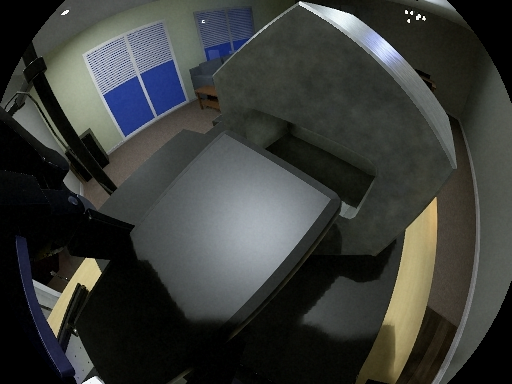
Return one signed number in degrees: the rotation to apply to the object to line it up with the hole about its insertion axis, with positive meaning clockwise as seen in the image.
-5

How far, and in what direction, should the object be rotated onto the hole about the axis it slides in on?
5 degrees counterclockwise

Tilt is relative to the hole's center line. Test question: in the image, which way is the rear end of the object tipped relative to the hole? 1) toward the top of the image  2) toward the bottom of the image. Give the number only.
2

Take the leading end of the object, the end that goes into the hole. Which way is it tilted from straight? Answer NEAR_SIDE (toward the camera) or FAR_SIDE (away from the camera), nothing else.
NEAR_SIDE

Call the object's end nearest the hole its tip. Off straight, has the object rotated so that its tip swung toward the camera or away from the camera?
Toward the camera

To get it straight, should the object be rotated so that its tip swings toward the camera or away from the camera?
Away from the camera

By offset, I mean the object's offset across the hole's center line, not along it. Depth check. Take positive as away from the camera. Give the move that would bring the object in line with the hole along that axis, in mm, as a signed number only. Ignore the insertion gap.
-9.7

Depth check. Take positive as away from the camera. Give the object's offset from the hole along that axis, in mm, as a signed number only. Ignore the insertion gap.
+9.7
